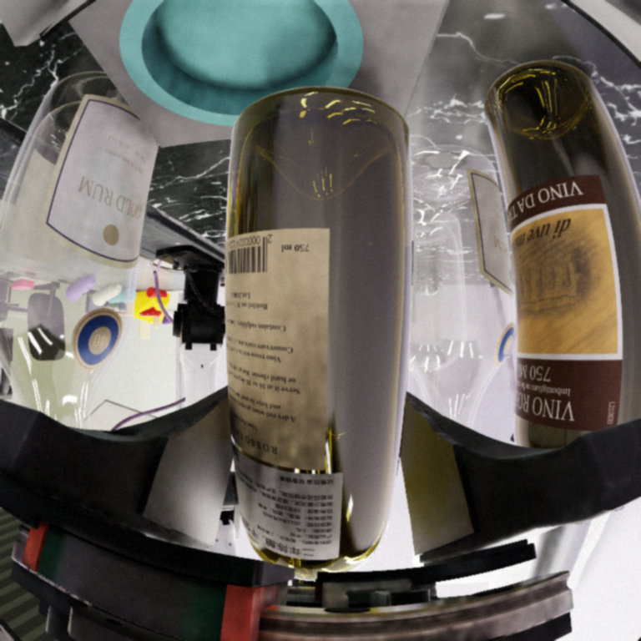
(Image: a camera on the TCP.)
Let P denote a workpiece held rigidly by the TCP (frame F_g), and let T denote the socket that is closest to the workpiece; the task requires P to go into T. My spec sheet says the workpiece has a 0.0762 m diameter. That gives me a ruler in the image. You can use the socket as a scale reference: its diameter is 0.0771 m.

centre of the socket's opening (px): (237, 56)
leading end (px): (321, 129)
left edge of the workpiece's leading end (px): (237, 126)
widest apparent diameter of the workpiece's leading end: 166 px
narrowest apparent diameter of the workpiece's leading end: 76 px
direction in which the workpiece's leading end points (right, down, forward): [0.02, -0.99, -0.11]
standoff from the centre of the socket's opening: 14.5 mm
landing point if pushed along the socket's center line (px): (321, 106)
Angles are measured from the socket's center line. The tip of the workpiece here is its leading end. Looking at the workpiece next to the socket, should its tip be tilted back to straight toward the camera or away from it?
Its tip should be tilted back away from the camera.
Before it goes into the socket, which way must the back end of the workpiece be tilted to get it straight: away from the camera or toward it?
The back end must be tilted 10.4° toward the camera.
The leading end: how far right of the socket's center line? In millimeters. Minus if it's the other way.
37.8
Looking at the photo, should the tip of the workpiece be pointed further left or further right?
It should be pointed further right.
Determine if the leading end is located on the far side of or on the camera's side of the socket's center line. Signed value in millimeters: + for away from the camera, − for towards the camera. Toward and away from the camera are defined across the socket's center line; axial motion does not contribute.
27.4
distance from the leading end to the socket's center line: 46.7 mm
